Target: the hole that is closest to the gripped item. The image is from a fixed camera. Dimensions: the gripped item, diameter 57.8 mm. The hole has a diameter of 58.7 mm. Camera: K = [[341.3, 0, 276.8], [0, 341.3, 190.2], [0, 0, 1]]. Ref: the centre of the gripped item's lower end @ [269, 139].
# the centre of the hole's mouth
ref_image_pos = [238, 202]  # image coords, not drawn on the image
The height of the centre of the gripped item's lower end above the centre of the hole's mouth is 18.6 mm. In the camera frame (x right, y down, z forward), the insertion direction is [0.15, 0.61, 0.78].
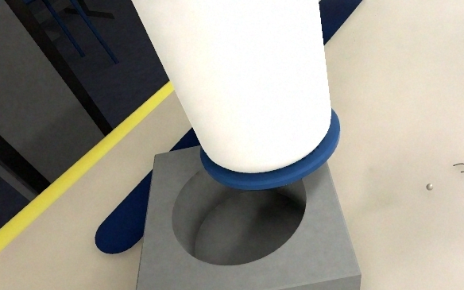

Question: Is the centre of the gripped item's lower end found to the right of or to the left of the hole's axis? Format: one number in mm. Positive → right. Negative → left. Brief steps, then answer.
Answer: Lower end at [269, 139], hole at [238, 202]
Gap along the axis ≈ 18.6 mm
Pushed straight in, it lands at [276, 169]
Its miss has a component of 46.5 px right
Scale that way ≈ 2.26 px/mm
Offset = 46.5 / 2.26 = 20.6 mm
Answer: 20.6
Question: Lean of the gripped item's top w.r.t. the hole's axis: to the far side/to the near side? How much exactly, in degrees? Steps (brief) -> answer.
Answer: If it were straight, the gripped item would be seen about 48° from end-on
It's seen about 54° from end-on
Its top leans 54 - 48 = 6° to the far side, so its lower end points to the near side
Answer: 6° to the far side
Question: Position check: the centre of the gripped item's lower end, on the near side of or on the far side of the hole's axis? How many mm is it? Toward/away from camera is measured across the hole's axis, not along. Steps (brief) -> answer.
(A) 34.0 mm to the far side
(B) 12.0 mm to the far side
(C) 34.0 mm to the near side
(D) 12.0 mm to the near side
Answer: Lower end at [269, 139], hole at [238, 202]
Gap along the axis ≈ 18.6 mm
Pushed straight in, it lands at [276, 169]
Its miss has a component of 20.5 px to the far side
Scale that way ≈ 1.71 px/mm
Offset = 20.5 / 1.71 = 12.0 mm
Answer: B
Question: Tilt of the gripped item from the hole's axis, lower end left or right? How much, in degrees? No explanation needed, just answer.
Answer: 2° right
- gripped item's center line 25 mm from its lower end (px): [254, 85]
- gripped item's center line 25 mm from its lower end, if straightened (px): [257, 88]
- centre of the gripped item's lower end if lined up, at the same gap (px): [226, 174]
